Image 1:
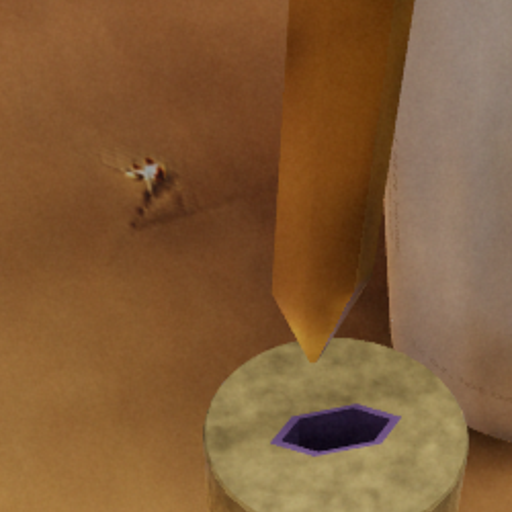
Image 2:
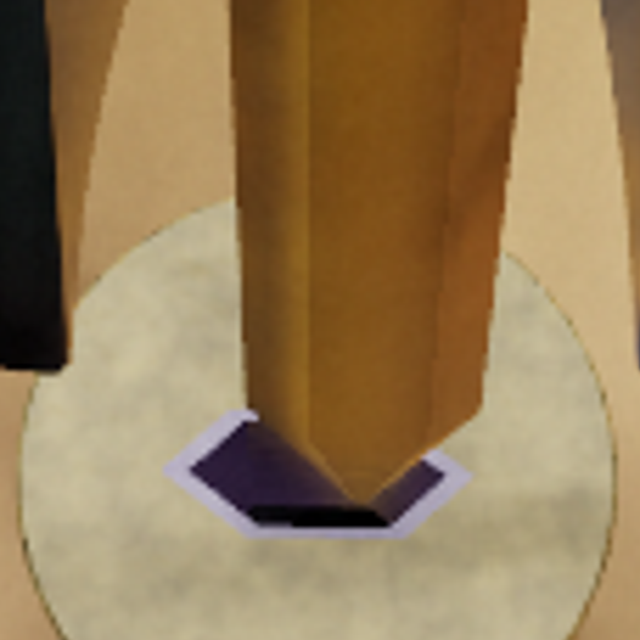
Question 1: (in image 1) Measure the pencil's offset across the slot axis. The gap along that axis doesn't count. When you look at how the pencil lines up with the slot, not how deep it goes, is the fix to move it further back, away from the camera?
No

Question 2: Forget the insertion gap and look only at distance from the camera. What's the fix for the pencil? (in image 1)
Move it toward the camera.

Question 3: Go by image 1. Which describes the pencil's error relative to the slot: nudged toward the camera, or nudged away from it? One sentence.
It's nudged away from the camera.

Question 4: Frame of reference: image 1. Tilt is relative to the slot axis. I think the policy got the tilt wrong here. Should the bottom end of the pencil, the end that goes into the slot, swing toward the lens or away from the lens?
toward

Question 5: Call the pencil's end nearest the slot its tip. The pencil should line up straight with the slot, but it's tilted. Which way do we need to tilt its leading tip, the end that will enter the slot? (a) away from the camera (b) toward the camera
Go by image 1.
b

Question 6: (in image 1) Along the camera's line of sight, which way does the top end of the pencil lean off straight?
Toward the camera

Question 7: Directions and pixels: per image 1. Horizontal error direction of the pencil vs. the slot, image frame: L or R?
L

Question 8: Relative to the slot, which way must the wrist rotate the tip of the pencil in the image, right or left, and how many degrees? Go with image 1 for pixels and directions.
Right, 2.5 degrees

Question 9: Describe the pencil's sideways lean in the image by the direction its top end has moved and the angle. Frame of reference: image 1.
Right, 2.5°

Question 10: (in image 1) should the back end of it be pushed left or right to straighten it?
left
